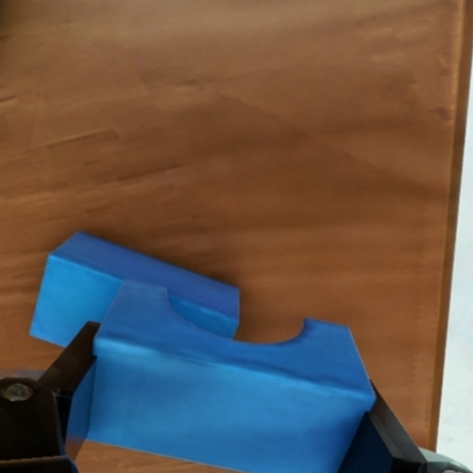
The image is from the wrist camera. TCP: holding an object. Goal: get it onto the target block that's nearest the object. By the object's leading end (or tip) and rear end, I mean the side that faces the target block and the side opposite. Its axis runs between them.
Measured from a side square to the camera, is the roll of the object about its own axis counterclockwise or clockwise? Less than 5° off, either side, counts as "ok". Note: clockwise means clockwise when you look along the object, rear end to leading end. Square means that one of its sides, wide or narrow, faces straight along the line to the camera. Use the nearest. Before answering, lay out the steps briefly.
Across its leading end, its midline runs from x=118, y=324 to x=332, y=368
Square to the camera, that would run from x=118, y=339 to x=336, y=354
So it's rolled about 9° clockwise
Answer: clockwise

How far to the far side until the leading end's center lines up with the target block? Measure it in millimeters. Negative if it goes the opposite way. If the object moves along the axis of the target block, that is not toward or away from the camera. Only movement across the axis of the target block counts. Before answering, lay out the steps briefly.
Leading end at x=225, y=346, target block at x=131, y=329
Gap along the axis ≈ 11.9 mm
Pushed straight on, it lands at x=226, y=327
Its miss has a component of 25.3 px to the near side
Scale that way ≈ 2.95 px/mm
Offset = 25.3 / 2.95 = 8.6 mm
Answer: 8.6

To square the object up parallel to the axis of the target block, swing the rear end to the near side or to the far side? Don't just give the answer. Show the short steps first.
Leading end at x=225, y=346
20 mm back along its center line: x=222, y=393
If it were straight, that would be at x=223, y=387
The difference has a component of 6.3 px to the far side
At about 3.61 px/mm, that's 6.3 / 3.61 = 1.7 mm
Its rear end leans asin(1.7 / 20) = 5° that way, so its leading end points to the near side
Answer: near side

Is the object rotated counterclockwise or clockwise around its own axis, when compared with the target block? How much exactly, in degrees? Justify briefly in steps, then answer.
Across its leading end, its midline runs from x=118, y=324 to x=332, y=368
Matched to the target block, that would run from x=121, y=311 to x=326, y=380
So it's rolled about 8° counterclockwise
Answer: counterclockwise, 8°

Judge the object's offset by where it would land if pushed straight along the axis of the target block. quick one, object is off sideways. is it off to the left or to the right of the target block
to the right

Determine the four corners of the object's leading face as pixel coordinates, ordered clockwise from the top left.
x=124, y=277, x=349, y=325, x=316, y=408, x=113, y=366

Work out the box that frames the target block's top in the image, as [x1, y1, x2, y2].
[27, 252, 241, 398]

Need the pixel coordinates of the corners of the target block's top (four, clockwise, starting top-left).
x=47, y=252, x=241, y=321, x=208, y=398, x=27, y=336

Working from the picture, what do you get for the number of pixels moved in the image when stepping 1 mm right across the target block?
3.3

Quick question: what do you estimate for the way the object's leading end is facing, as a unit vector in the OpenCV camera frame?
[0.08, -0.44, 0.89]

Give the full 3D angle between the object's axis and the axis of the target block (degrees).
5°
